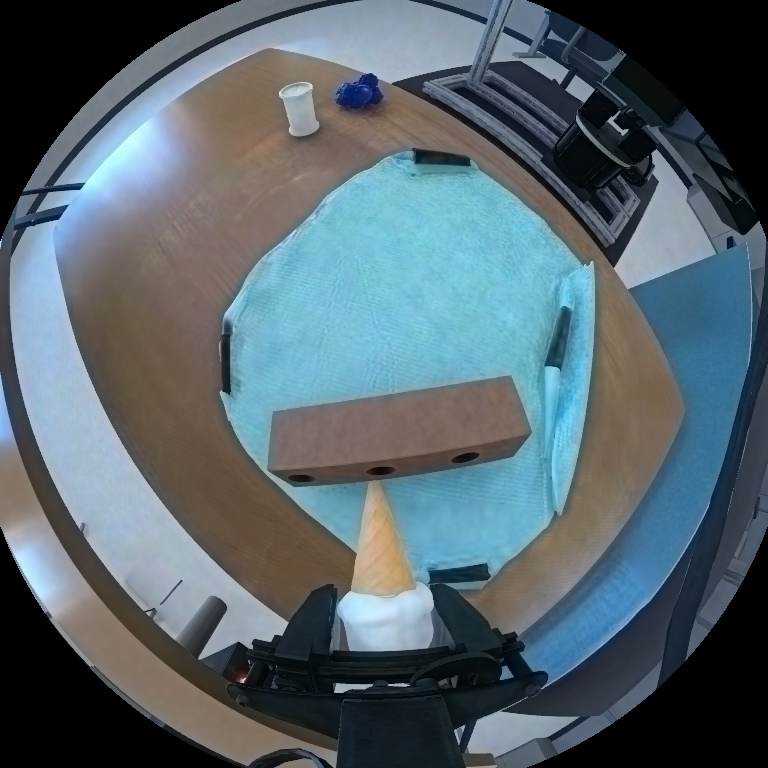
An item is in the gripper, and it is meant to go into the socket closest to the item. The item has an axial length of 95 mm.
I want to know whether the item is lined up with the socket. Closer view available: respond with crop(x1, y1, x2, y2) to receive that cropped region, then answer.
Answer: crop(240, 430, 400, 590)
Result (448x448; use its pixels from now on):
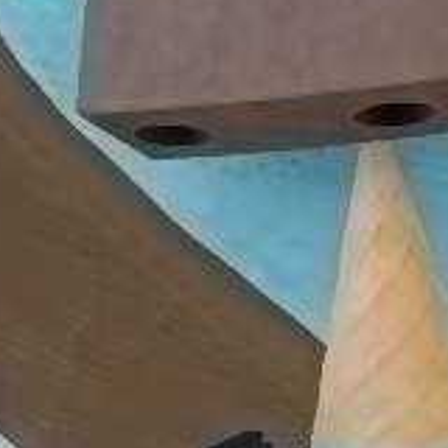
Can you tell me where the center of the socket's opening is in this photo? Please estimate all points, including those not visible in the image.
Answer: [395, 115]
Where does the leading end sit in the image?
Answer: [375, 141]
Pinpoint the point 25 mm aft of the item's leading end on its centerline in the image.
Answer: [387, 284]
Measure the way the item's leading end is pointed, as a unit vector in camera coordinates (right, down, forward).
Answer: [-0.09, -0.84, 0.54]
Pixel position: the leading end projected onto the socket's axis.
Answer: [397, 136]
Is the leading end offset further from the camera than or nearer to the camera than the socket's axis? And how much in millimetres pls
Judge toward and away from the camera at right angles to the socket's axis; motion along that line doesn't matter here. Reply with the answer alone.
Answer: 1.7 mm further
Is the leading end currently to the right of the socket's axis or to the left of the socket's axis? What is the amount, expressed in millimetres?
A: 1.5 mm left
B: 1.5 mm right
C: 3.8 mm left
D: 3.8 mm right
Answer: C
